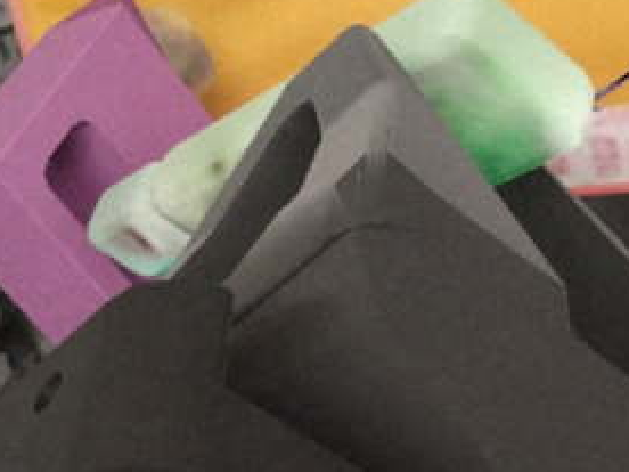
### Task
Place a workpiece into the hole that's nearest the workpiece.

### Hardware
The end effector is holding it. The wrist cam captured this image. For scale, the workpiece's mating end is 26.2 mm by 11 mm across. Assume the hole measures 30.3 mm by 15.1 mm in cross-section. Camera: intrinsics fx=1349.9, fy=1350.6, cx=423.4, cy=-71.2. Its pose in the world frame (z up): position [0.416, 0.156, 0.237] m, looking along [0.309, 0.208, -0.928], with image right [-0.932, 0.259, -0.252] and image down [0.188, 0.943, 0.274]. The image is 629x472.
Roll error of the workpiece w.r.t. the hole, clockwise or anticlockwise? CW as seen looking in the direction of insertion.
anticlockwise
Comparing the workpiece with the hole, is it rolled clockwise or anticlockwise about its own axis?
anticlockwise
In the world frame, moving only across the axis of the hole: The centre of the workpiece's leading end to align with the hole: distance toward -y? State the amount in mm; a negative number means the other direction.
8
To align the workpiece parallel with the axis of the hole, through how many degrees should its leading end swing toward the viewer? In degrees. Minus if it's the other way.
6.2
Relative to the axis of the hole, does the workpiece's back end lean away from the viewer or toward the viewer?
toward
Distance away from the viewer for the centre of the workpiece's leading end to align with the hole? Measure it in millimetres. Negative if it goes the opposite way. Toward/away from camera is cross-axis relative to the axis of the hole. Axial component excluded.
1
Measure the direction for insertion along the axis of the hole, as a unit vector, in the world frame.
[0.96, 0.17, -0.21]
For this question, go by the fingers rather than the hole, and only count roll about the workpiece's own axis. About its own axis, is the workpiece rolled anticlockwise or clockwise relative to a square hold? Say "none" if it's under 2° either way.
none
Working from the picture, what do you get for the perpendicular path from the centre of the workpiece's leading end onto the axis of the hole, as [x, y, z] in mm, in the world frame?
[0.4, -7.7, -4.3]
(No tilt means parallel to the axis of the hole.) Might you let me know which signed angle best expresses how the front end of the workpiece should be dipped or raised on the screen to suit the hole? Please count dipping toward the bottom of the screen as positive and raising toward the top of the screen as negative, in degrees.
-9.8°
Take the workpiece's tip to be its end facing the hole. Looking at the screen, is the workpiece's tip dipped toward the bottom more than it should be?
Yes
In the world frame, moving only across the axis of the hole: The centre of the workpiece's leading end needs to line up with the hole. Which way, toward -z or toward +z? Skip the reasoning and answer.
-z
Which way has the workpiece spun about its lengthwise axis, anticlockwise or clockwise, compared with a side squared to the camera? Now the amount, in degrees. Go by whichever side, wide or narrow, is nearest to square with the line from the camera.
35.2° anticlockwise
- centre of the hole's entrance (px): (117, 207)
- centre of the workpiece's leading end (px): (149, 255)
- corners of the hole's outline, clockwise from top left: (84, 110), (190, 237), (149, 305), (36, 174)
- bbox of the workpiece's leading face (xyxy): [82, 196, 214, 314]
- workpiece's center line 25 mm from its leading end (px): (244, 205)
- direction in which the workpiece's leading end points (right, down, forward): [-0.69, 0.44, 0.58]
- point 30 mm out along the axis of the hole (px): (250, 173)
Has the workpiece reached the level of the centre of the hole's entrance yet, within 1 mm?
no
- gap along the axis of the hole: 7 mm
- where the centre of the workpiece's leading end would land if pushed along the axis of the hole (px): (121, 262)
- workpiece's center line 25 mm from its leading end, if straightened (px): (264, 230)
